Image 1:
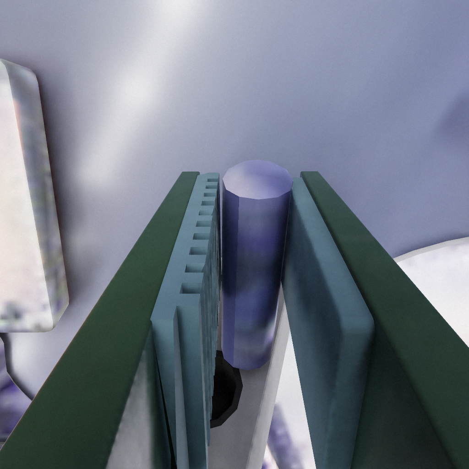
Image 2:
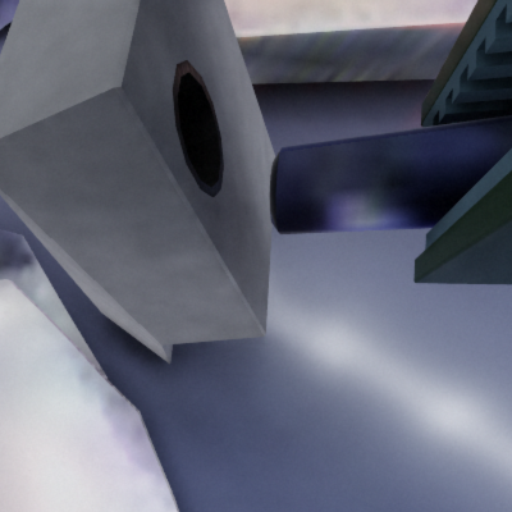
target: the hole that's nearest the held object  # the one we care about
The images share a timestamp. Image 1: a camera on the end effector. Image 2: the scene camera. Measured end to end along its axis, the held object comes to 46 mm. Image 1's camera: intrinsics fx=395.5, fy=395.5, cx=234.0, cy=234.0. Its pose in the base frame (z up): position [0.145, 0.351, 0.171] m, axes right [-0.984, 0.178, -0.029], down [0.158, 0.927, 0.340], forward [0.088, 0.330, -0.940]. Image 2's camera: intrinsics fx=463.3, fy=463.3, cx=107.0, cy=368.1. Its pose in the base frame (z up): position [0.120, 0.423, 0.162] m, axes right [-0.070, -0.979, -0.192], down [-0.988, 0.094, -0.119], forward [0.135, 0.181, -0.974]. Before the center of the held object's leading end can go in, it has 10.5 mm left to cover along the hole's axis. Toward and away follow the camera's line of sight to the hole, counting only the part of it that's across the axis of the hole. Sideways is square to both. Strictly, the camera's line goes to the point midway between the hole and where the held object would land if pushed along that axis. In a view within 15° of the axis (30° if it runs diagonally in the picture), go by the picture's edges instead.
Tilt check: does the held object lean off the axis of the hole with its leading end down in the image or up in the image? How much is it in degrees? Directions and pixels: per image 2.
9° up
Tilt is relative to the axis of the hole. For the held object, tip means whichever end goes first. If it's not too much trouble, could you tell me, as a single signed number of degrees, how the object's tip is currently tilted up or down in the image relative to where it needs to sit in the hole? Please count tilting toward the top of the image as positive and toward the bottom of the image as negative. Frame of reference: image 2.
+9°
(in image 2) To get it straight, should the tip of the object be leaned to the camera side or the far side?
Lean it 4° to the far side.
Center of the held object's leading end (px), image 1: x=246, y=350
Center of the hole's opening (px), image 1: x=203, y=386
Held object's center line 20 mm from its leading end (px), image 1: x=250, y=287
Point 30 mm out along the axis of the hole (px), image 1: x=181, y=313
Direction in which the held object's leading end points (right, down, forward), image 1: [-0.02, 0.83, 0.56]
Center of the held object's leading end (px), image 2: x=273, y=192
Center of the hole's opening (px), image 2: x=201, y=132
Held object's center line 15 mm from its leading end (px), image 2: x=387, y=183
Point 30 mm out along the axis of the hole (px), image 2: x=423, y=56
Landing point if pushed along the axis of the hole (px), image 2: x=208, y=208
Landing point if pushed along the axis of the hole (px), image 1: x=249, y=372
